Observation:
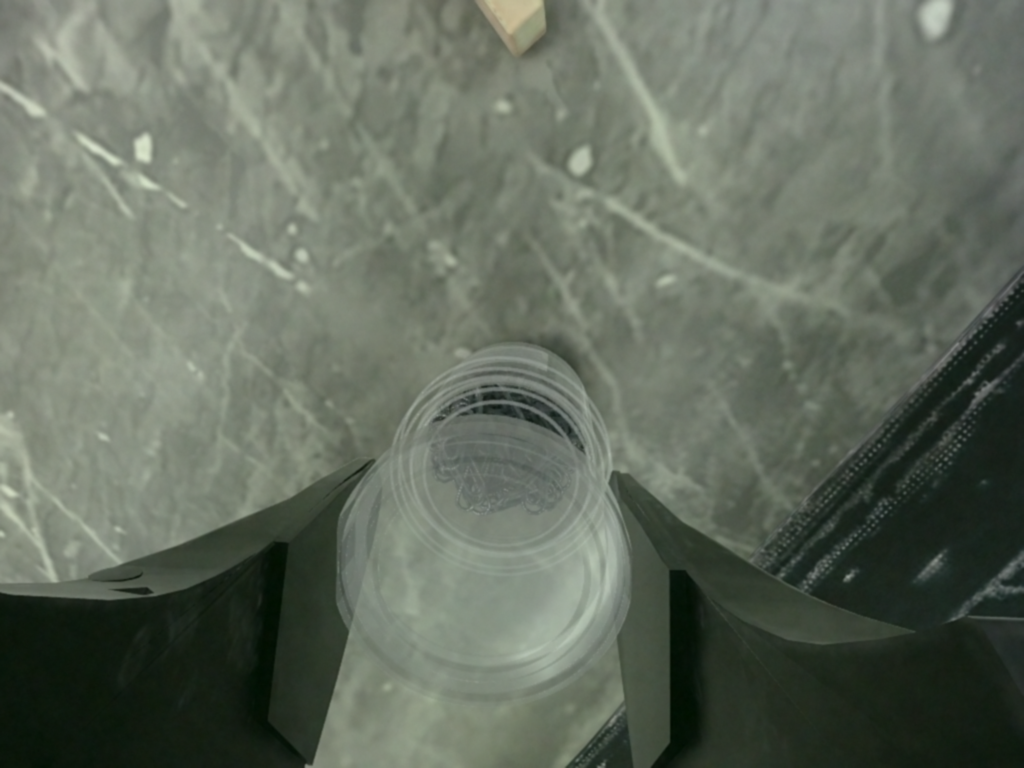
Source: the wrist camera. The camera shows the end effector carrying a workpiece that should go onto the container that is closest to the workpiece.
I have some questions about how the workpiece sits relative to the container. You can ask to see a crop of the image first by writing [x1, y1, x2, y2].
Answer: [280, 210, 740, 670]
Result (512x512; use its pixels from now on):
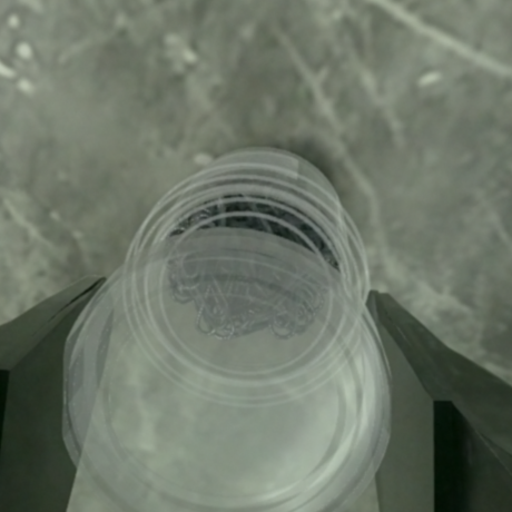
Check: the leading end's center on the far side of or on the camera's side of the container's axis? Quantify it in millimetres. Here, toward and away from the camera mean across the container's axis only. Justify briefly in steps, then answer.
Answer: Leading end at x=228, y=376, container at x=244, y=297
Gap along the axis ≈ 32.3 mm
Pushed straight on, it lands at x=243, y=305
Its miss has a component of 8.1 px away from the camera
Scale that way ≈ 3.89 px/mm
Offset = 8.1 / 3.89 = 2.1 mm
Final answer: 2.1 mm to the far side
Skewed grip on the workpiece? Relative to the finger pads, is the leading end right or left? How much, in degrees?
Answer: 0 degrees
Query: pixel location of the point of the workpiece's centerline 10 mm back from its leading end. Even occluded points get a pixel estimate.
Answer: x=223, y=403
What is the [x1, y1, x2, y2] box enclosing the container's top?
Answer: [143, 197, 348, 389]
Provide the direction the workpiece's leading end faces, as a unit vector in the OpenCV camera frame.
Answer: [0.04, -0.21, 0.98]
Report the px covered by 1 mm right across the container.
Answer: 4.2
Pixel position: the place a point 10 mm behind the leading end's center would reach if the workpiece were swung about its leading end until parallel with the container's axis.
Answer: x=222, y=405
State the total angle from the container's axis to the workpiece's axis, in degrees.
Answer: 3
